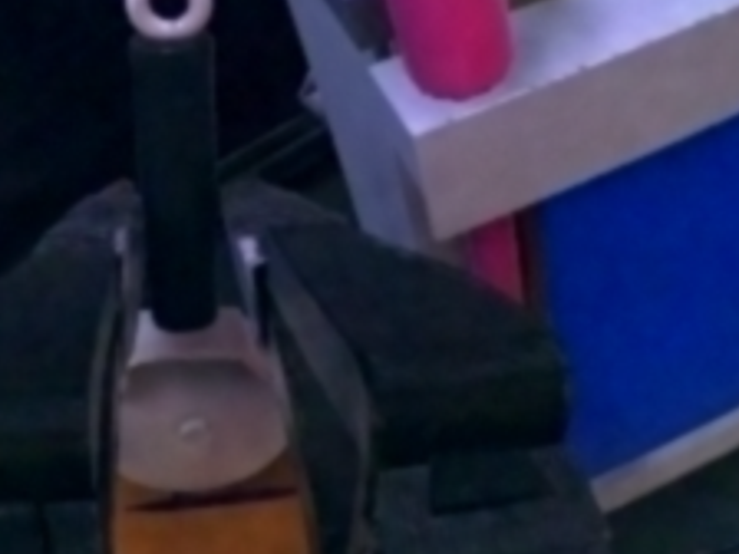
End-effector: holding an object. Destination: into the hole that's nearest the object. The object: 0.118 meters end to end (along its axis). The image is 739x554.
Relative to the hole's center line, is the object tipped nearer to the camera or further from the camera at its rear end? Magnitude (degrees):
nearer, 1°
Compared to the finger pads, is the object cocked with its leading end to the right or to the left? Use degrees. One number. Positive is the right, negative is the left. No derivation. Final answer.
0
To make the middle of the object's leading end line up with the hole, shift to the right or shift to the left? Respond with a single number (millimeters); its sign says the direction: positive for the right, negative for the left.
4.3
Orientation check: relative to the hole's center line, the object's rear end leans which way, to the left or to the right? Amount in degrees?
right, 1°
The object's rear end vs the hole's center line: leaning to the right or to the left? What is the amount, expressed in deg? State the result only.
right, 1°
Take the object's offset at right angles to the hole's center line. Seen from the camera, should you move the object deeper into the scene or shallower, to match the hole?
Shallower
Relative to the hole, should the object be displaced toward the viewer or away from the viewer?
Toward the viewer
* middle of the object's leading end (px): [197, 489]
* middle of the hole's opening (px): [217, 500]
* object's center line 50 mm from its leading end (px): [191, 321]
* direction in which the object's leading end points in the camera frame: [0.05, 0.86, 0.51]
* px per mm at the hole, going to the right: 4.5
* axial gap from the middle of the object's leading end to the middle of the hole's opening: 2.4 mm
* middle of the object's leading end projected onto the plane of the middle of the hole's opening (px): [198, 496]
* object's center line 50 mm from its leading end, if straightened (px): [187, 317]
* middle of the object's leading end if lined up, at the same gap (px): [217, 493]
